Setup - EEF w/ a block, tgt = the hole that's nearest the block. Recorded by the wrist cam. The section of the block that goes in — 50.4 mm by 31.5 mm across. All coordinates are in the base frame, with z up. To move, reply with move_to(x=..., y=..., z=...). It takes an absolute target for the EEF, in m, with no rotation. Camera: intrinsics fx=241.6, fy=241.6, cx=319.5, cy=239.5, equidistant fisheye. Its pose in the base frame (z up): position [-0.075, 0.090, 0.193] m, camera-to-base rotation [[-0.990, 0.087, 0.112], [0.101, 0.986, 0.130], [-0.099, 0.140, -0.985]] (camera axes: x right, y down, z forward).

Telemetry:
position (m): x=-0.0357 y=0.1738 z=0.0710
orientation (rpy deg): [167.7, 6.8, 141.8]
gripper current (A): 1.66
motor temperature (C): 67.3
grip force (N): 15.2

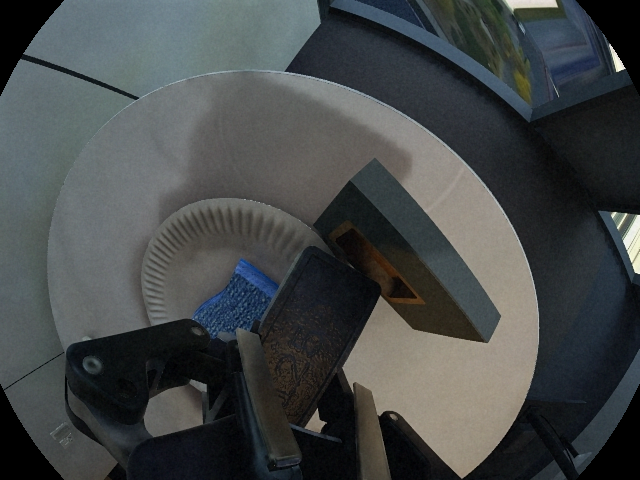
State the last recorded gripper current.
1.66 A
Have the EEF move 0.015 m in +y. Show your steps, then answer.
Now at x=-0.0357 y=0.1738 z=0.0710
Move by x=0.0000 y=0.0150 z=0.0000
x: -0.0357 + 0.0000 = -0.0357
y: 0.1738 + 0.0150 = 0.1888
z: 0.0710 + 0.0000 = 0.0710
Answer: move_to(x=-0.0357, y=0.1888, z=0.0710)
